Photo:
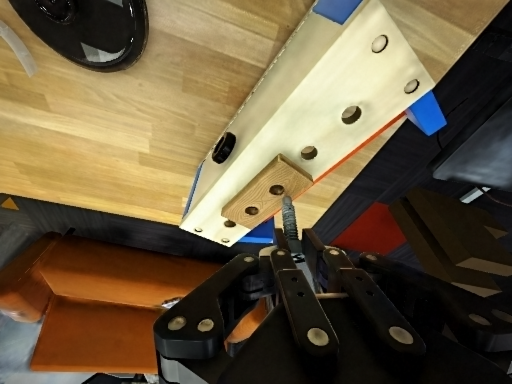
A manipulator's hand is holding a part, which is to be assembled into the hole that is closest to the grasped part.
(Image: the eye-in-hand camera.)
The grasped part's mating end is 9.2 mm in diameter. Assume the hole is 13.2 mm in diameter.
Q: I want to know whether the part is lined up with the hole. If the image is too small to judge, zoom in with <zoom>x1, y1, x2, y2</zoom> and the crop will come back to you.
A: <zoom>220, 150, 320, 250</zoom>
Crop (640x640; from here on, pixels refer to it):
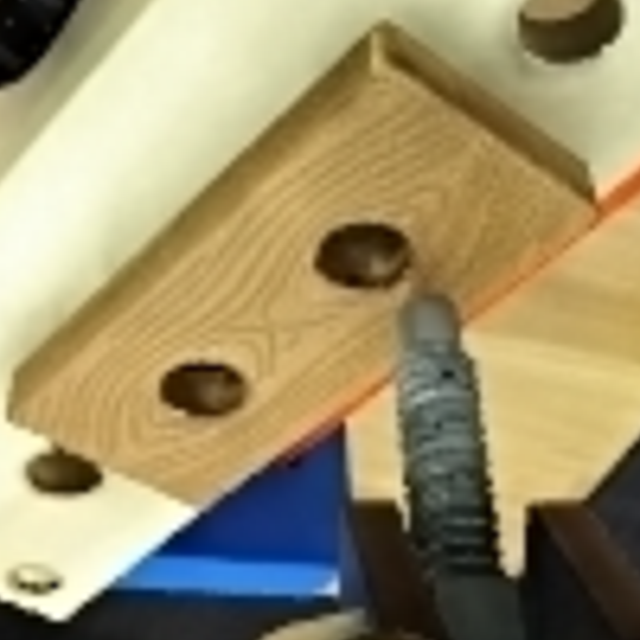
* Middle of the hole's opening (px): [364, 258]
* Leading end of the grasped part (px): [427, 310]
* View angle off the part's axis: 58 degrees
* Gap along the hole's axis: 4.7 mm
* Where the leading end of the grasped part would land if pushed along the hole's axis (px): [423, 286]
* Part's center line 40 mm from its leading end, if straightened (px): [460, 555]
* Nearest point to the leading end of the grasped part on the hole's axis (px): [366, 282]
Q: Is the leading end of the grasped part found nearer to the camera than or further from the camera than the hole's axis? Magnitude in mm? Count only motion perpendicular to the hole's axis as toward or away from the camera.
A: Further, 6.8 mm
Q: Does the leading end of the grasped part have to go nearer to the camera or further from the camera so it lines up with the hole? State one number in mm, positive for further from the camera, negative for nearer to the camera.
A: -6.8
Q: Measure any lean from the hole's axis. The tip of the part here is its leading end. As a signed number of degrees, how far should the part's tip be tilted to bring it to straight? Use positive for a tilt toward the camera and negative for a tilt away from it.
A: -11°
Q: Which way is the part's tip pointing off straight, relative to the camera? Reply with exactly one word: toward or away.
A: toward
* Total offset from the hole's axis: 10.3 mm
